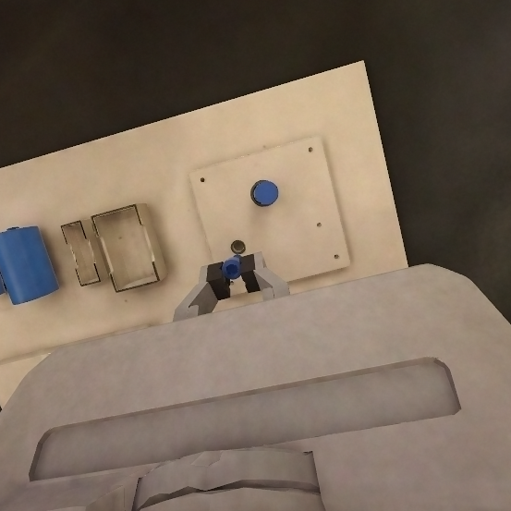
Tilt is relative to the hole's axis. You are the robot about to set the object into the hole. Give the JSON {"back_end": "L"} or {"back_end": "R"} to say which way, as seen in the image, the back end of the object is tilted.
{"back_end": "L"}
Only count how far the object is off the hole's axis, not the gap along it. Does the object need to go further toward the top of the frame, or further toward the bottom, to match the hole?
Further toward the top
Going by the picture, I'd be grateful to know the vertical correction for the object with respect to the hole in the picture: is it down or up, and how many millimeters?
Up, 3.1 mm
